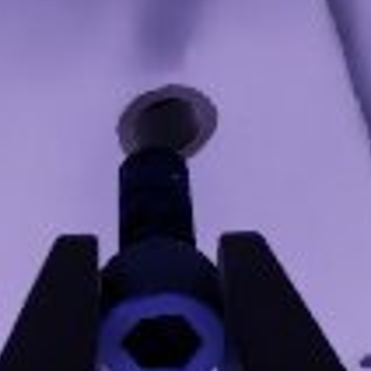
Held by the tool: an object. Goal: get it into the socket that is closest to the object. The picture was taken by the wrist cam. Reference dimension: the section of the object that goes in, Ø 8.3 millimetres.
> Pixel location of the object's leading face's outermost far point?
(163, 201)

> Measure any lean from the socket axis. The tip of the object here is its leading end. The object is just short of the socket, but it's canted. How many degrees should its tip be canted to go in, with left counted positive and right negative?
+11°

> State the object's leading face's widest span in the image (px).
71 px

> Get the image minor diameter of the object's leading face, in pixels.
58 px

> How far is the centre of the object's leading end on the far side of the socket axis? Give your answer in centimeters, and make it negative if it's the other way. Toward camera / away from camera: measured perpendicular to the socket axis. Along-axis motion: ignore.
-0.5

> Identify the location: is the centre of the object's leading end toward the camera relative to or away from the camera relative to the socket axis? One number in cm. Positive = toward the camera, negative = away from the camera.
0.5

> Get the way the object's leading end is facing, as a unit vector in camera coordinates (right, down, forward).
[-0.02, -0.56, 0.83]

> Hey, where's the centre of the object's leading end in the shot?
(153, 173)

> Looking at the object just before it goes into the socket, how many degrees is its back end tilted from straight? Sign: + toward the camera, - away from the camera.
+8°

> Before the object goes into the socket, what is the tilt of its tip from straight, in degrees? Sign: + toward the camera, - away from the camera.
-8°

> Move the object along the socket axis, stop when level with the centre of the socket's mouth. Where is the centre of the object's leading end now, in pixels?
(128, 105)

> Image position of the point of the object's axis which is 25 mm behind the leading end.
(155, 319)

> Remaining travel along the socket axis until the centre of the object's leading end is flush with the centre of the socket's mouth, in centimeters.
1.4 cm

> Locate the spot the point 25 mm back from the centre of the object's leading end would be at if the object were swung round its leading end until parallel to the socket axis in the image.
(210, 330)

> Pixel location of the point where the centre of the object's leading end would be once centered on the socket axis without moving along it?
(194, 194)

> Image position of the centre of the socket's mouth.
(167, 126)

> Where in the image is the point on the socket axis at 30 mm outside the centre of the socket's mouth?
(233, 291)

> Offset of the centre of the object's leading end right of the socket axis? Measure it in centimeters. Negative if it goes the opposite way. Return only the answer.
-0.4

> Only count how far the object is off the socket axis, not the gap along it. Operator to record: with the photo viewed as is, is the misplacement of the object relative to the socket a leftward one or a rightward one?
Leftward
